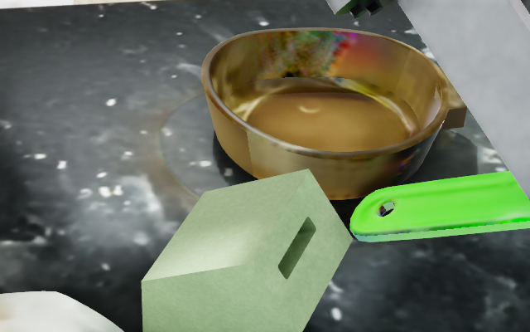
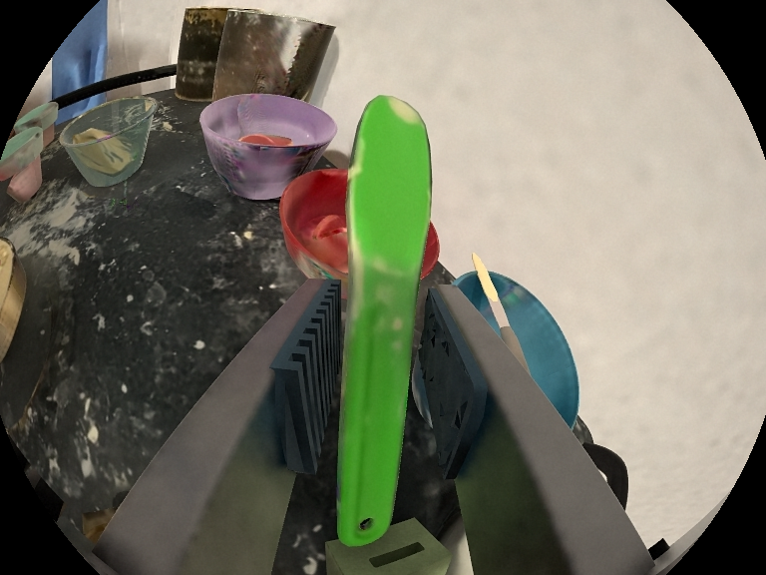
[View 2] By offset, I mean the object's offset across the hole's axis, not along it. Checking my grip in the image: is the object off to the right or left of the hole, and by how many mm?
Left, 13 mm

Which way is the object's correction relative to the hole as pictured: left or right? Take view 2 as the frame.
Right

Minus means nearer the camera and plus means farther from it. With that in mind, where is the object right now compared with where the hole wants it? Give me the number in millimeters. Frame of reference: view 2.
-5 mm

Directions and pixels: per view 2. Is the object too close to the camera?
Yes.

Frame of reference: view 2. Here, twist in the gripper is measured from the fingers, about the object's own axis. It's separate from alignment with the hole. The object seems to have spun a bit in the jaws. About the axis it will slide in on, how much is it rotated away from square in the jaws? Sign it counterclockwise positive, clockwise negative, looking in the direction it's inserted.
33°

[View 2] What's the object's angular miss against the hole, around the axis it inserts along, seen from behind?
5 degrees counterclockwise

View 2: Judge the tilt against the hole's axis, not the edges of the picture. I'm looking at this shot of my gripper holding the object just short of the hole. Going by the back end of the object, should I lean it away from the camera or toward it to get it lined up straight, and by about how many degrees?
Toward the camera, 3°

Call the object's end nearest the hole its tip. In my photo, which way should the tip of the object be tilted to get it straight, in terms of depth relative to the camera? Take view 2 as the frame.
Away from the camera

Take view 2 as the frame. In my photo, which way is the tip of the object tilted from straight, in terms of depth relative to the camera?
Toward the camera
